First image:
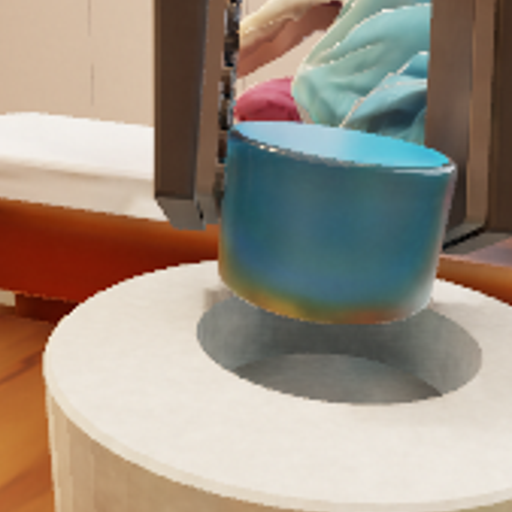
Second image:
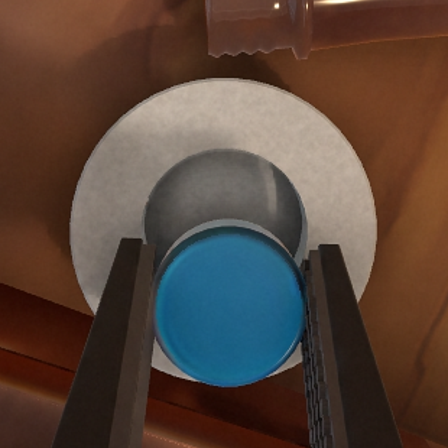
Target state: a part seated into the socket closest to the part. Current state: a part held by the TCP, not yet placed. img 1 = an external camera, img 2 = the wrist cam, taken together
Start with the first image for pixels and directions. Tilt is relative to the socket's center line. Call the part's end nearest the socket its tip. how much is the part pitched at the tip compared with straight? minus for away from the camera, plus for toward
-3.4°

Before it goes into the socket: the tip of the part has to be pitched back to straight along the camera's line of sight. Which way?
Toward the lens

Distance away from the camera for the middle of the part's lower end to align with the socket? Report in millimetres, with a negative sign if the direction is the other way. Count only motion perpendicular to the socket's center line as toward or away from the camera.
-12

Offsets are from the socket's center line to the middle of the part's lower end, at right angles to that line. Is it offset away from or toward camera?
Away
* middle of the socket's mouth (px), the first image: [343, 332]
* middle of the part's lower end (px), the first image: [326, 279]
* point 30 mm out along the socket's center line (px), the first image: [371, 96]
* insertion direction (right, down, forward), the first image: [-0.13, 0.93, 0.35]
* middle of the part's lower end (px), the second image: [228, 291]
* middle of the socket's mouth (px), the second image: [224, 231]
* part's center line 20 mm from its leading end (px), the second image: [228, 306]
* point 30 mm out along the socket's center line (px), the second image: [227, 255]
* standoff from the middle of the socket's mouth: 3 mm
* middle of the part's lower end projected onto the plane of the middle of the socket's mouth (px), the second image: [227, 288]
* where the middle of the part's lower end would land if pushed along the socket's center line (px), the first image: [324, 298]

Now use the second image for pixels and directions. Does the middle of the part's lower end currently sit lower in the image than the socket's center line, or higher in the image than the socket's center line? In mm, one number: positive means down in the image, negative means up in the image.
13

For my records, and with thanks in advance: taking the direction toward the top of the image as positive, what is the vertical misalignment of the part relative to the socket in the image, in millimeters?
-13 mm
